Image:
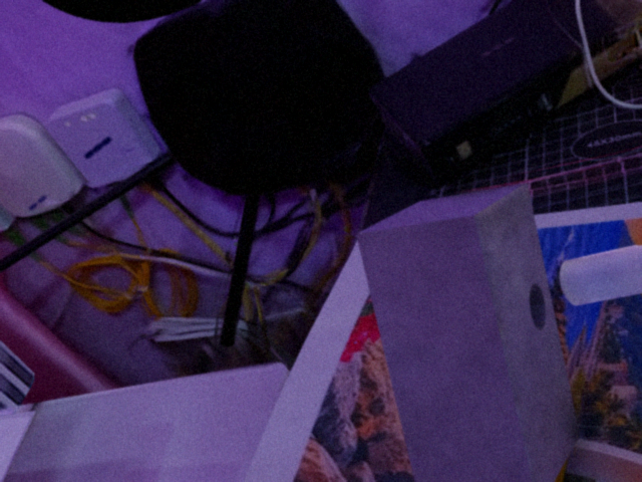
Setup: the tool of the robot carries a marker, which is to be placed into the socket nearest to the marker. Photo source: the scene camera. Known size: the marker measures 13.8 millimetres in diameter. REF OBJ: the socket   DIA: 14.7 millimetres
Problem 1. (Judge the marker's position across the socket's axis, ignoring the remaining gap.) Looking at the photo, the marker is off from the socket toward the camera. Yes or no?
Yes
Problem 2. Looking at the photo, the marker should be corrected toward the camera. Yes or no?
No
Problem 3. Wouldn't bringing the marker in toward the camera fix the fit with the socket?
No
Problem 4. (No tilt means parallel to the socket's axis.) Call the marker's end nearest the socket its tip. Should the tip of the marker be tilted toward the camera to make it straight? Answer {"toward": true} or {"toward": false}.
{"toward": true}
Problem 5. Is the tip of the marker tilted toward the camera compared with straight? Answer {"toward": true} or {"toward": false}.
{"toward": false}
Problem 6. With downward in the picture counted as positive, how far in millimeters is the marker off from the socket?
-6.1 mm
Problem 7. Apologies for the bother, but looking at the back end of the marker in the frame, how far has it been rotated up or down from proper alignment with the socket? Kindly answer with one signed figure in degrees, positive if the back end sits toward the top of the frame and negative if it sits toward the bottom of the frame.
+6°
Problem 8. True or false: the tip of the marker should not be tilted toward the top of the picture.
False
